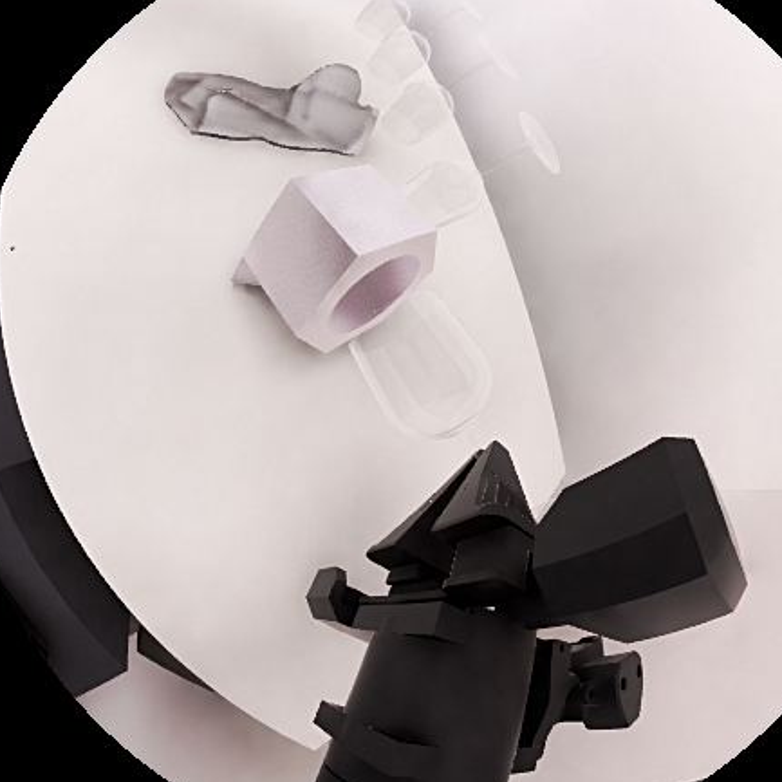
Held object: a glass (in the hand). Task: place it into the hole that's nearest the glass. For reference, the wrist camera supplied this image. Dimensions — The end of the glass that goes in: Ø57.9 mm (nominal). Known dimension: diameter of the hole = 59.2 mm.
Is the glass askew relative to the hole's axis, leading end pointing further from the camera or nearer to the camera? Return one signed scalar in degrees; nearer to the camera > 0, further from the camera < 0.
-6
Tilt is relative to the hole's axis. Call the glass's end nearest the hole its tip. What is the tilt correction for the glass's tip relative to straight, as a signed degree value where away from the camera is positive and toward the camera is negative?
-6°
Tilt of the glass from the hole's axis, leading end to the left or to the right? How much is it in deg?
Right, 6 degrees
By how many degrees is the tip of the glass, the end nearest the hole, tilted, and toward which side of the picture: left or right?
6° to the right
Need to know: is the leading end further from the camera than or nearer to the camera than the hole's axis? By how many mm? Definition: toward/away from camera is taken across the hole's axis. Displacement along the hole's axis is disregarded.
Unclear from this view: probably between 2 mm further and 14 mm further. I'd look again from closer, or from another side.
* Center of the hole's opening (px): (374, 296)
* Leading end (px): (393, 322)
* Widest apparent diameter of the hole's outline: 116 px
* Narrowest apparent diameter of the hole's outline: 40 px
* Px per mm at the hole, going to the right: 2.0
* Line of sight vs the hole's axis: 70 degrees
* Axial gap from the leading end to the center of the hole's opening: 15 mm
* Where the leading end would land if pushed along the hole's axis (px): (377, 302)
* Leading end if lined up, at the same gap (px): (392, 317)
